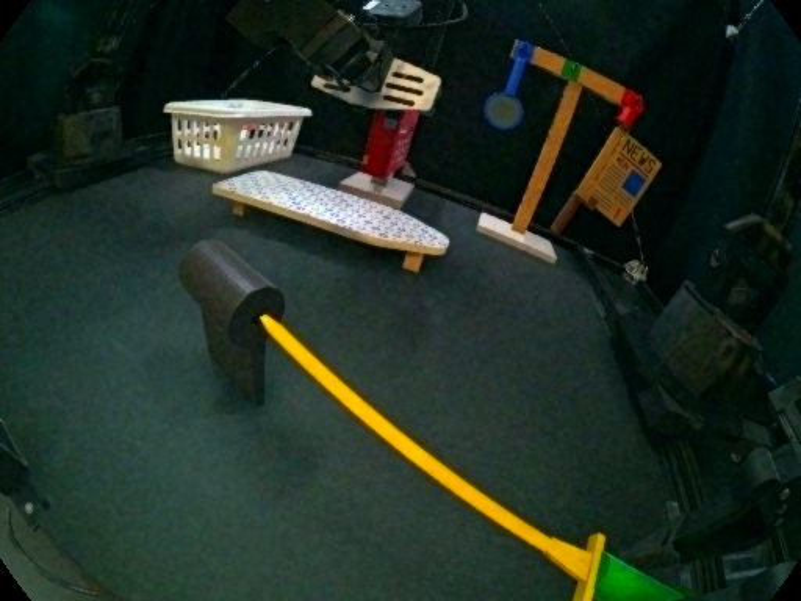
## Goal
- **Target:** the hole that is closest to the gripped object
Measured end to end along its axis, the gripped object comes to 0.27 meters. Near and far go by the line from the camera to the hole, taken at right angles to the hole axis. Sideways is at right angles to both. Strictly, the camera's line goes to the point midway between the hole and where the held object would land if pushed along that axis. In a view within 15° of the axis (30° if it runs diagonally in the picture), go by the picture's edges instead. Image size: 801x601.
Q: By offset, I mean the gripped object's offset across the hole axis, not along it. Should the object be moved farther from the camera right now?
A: Yes

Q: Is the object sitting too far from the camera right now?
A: No

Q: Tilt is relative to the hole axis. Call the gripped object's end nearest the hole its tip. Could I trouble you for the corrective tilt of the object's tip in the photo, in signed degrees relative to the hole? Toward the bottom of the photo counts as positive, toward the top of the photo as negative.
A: +3°

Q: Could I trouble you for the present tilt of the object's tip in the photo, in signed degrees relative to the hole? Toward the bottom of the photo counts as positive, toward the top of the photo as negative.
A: -3°

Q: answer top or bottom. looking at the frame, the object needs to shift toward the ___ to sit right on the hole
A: bottom

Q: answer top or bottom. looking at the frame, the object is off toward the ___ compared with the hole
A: top

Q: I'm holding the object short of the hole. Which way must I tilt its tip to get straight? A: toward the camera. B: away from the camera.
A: B

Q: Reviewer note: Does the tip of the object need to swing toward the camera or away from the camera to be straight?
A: The tip needs to swing 8° away from the camera.
